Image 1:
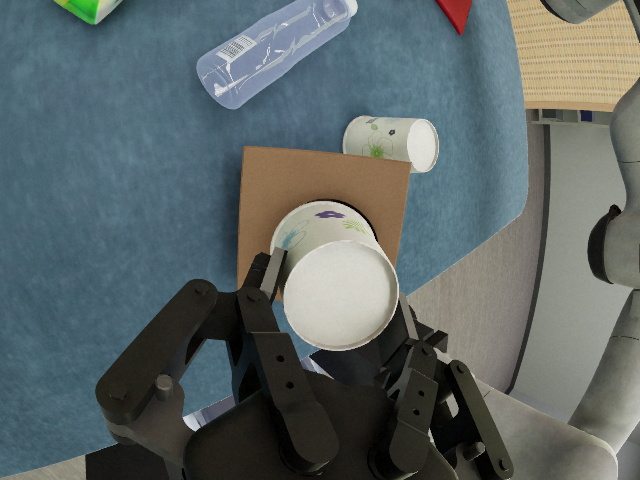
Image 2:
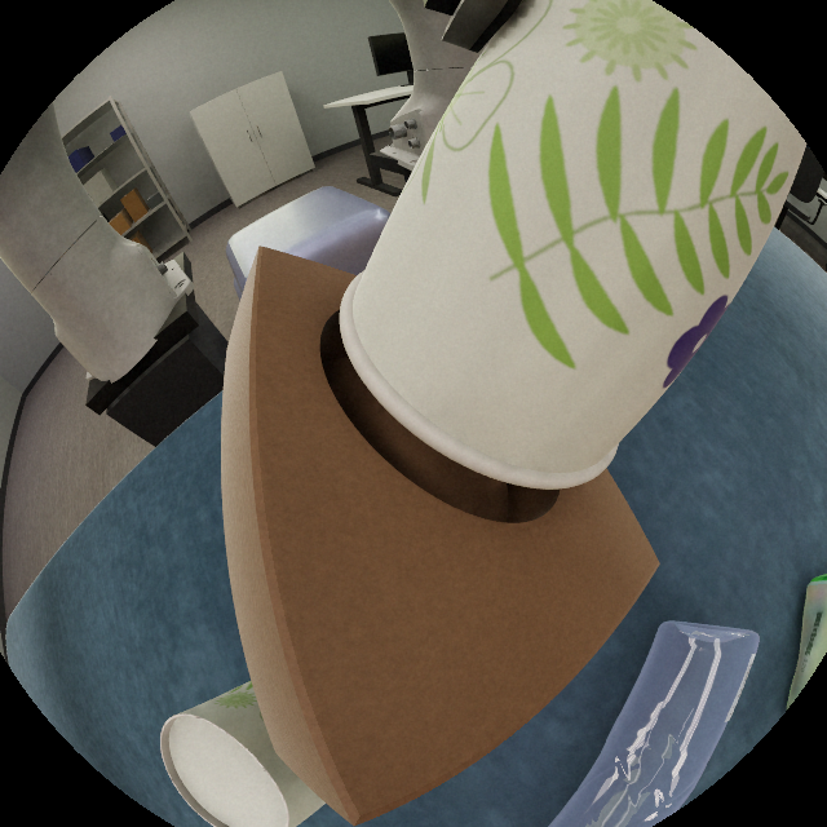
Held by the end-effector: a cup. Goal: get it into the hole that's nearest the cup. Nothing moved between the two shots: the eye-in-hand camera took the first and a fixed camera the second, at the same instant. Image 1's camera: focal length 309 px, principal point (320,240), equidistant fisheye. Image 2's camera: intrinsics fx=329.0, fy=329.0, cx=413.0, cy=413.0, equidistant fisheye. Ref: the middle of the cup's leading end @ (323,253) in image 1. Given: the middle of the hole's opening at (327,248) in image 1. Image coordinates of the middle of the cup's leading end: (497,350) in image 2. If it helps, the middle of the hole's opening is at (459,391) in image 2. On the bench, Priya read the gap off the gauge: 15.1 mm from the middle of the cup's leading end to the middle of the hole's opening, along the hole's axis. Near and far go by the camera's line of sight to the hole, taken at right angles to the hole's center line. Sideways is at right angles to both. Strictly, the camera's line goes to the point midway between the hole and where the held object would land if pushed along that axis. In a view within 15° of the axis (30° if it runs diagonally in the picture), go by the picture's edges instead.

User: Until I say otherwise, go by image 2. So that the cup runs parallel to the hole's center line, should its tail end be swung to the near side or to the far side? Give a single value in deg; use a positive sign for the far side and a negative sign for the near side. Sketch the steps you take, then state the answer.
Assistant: If it were straight, the cup would be seen about 74° from end-on
It's seen about 59° from end-on
Its tail end leans 74 - 59 = 15° to the near side, so its leading end points to the far side
Answer: +15
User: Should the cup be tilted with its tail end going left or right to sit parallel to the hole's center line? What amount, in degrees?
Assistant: right, 6°
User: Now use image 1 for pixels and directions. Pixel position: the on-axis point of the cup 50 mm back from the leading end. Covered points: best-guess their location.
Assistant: (332,275)
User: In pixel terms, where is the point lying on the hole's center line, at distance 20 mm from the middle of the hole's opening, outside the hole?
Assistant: (322,255)
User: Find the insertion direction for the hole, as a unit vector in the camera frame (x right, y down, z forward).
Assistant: [0.19, -0.23, 0.95]
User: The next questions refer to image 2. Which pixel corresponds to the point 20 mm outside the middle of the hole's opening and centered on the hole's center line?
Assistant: (509,335)
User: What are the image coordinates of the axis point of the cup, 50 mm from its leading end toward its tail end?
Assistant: (612,166)
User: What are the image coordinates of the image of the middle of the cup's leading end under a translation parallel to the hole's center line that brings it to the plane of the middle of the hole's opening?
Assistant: (460,392)
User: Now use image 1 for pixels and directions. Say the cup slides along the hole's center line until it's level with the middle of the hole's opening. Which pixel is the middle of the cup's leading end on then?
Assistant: (327,248)
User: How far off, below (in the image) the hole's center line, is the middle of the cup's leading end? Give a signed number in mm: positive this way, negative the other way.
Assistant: -0.2
